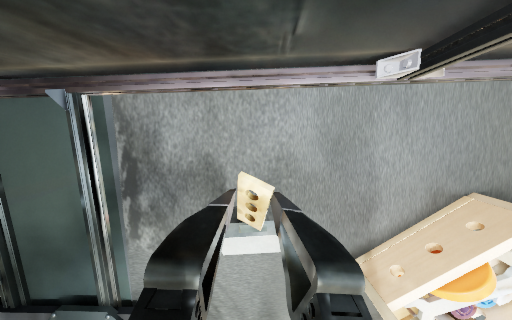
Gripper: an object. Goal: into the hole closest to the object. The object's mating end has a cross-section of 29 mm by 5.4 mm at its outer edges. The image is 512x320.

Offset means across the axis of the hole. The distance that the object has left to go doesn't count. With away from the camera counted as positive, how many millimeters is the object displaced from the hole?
-5.0 mm
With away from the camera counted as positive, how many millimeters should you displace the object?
5.0 mm
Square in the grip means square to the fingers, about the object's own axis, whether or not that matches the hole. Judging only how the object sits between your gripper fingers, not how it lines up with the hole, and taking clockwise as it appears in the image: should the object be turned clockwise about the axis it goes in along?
No
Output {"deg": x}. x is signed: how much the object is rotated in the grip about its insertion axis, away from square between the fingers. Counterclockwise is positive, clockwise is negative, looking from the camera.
{"deg": -25.3}
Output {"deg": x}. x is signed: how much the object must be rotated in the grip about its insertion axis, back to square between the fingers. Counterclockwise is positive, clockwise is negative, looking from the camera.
{"deg": 25.3}
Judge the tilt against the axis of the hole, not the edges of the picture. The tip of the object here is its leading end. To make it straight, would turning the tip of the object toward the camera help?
Yes
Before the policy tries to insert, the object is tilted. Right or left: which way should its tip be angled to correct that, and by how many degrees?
Right, 10.0 degrees
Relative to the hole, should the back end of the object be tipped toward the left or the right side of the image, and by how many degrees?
Toward the left side, 10.0 degrees
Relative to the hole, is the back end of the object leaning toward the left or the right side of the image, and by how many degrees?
Toward the right side, 10.0 degrees
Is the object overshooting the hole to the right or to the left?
left
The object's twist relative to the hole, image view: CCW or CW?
CW
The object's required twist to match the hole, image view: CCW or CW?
CCW
